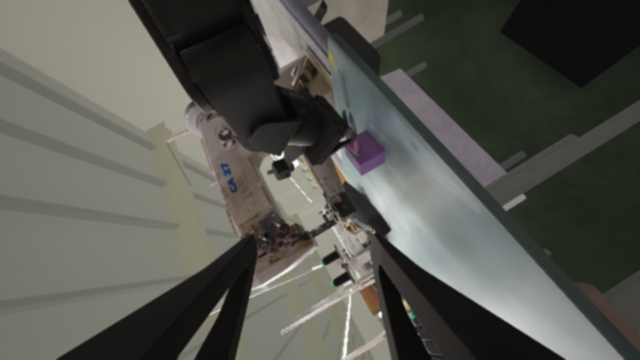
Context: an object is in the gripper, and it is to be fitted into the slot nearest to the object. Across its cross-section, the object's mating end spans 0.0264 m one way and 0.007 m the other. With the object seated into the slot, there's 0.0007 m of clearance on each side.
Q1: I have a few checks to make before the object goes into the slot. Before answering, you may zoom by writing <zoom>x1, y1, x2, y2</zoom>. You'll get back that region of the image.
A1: <zoom>320, 90, 420, 190</zoom>
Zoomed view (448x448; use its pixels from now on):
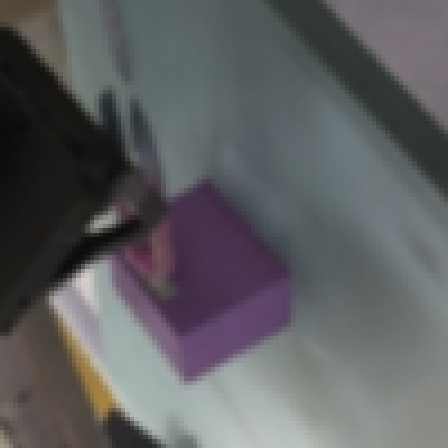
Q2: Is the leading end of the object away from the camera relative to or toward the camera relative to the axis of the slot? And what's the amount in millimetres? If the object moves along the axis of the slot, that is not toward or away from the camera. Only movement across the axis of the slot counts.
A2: Hard to tell from this view: probably between 8.0 mm toward and 3.0 mm away. I'd look again from closer, or from another side.
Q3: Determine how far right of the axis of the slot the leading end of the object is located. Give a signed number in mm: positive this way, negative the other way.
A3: +0.3
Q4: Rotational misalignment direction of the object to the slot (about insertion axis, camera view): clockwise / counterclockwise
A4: counterclockwise
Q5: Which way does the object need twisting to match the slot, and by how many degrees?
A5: Clockwise, 14°
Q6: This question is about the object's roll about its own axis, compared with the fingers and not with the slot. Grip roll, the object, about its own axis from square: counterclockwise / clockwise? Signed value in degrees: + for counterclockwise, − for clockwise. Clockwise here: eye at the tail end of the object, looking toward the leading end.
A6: +11
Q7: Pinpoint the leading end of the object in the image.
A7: (150, 270)
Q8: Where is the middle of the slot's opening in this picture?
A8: (150, 273)
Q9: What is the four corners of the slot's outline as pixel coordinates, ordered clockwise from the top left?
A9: (126, 257), (142, 247), (175, 289), (158, 299)
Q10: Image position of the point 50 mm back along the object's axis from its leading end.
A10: (136, 197)
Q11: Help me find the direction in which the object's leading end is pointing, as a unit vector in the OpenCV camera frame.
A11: [0.25, 0.46, 0.85]
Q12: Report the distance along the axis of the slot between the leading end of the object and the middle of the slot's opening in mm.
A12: Hard to tell from this far: probably 0 to 32 mm. A closer look would settle it.
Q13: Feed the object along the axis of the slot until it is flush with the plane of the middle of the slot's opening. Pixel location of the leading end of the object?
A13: (151, 272)
